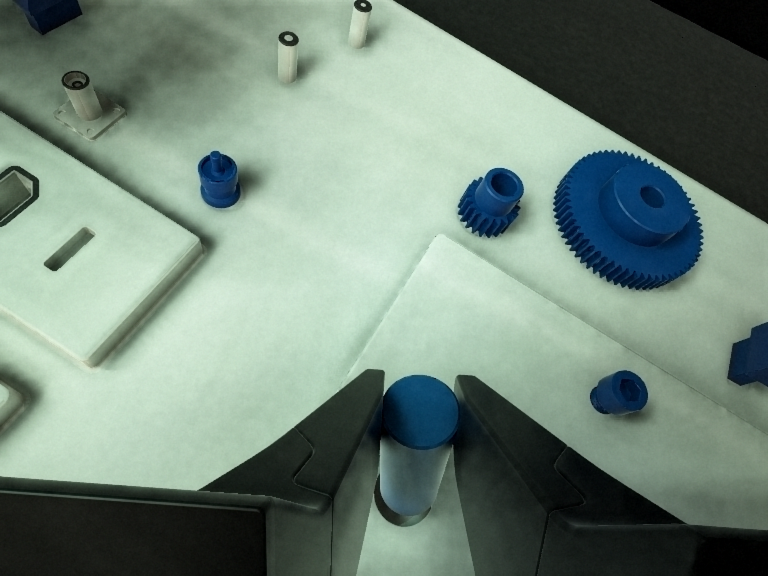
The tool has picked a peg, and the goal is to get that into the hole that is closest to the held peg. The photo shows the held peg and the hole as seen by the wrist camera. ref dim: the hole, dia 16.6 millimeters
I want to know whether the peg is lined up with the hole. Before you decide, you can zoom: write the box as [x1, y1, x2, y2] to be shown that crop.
[340, 336, 580, 576]
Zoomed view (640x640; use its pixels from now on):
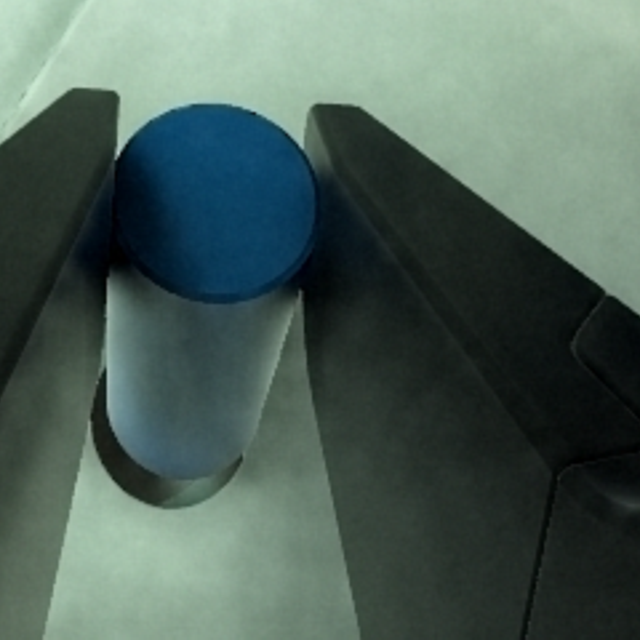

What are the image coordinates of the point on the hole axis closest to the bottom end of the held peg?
(178,416)

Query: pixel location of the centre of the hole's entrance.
(171,417)

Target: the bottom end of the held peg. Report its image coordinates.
(183,399)

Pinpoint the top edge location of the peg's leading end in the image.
(180,322)

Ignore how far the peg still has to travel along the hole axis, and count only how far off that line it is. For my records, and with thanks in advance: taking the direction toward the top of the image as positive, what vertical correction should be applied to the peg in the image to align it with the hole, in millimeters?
-1.6 mm

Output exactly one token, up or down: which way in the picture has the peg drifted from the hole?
up

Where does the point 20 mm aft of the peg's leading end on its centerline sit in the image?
(193,332)

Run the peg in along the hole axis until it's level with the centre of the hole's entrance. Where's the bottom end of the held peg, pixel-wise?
(175,400)

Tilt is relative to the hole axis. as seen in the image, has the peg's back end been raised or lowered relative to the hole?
it's been raised.

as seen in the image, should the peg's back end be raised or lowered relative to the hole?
it should be lowered.

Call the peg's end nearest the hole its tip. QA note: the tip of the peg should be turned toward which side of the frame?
Left

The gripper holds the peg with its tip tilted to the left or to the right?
The tip is tilted to the right.

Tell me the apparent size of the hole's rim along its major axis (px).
176

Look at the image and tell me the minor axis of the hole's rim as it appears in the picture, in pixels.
155

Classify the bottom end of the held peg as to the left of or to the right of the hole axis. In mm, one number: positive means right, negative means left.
0.5
